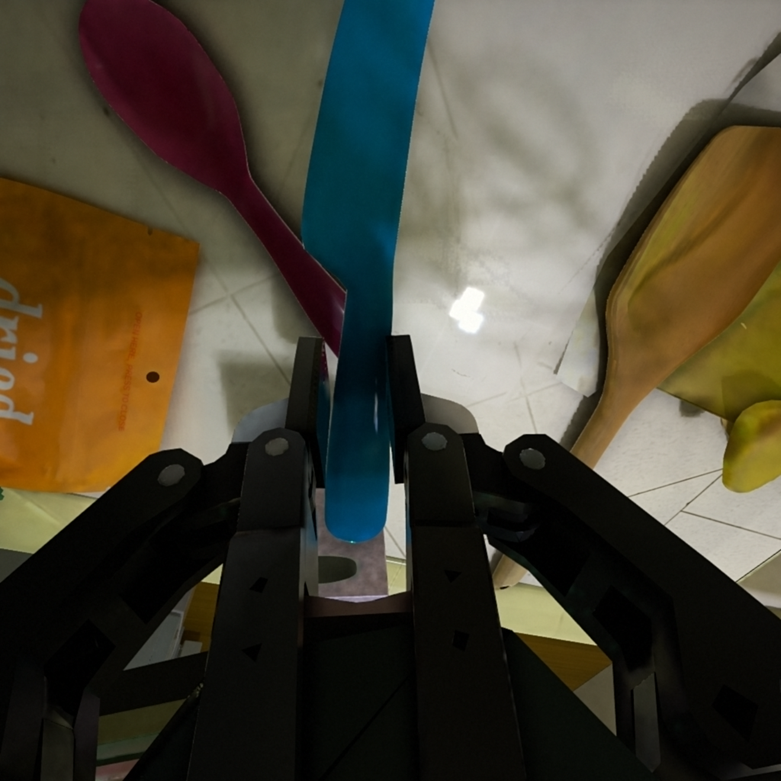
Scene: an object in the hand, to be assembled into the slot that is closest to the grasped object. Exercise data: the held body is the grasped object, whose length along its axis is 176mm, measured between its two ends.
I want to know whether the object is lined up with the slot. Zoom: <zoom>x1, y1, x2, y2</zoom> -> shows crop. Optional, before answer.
<zoom>220, 340, 540, 660</zoom>
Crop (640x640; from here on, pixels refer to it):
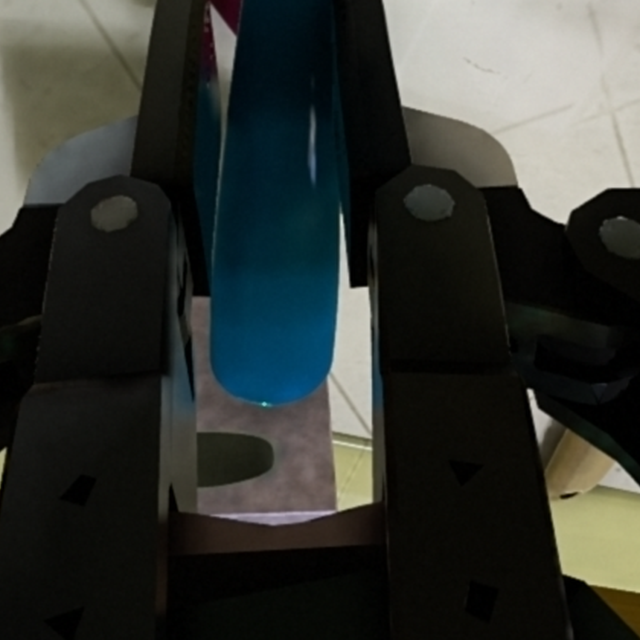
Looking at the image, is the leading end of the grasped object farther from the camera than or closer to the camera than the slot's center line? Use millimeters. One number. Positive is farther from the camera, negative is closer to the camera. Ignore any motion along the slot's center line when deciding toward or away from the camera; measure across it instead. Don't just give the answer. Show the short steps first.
Leading end at (270, 398), slot at (203, 458)
Gap along the axis ≈ 12.7 mm
Pushed straight in, it lands at (269, 438)
Its miss has a component of 18.3 px farther from the camera
Scale that way ≈ 4.59 px/mm
Offset = 18.3 / 4.59 = 4.0 mm
Final answer: 4.0
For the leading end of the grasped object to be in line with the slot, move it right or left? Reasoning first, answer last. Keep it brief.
Leading end at (270, 398), slot at (203, 458)
Gap along the axis ≈ 12.7 mm
Pushed straight in, it lands at (269, 438)
Its miss has a component of 65.3 px right
Scale that way ≈ 5.16 px/mm
Offset = 65.3 / 5.16 = 12.7 mm
Final answer: Left
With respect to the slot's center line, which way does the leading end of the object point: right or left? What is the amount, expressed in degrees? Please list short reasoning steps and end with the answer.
Leading end at (270, 398)
50 mm back along its center line: (281, 186)
If it were straight, that would be at (279, 199)
The difference has a component of 2.2 px right
At about 6.3 px/mm, that's 2.2 / 6.3 = 0.3 mm
Its tail end leans asin(0.3 / 50) = 0° that way
Final answer: 0 degrees
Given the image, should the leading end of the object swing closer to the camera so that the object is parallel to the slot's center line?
No
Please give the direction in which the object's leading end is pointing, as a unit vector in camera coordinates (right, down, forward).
[-0.08, 0.85, 0.52]
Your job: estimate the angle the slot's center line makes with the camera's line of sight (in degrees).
33
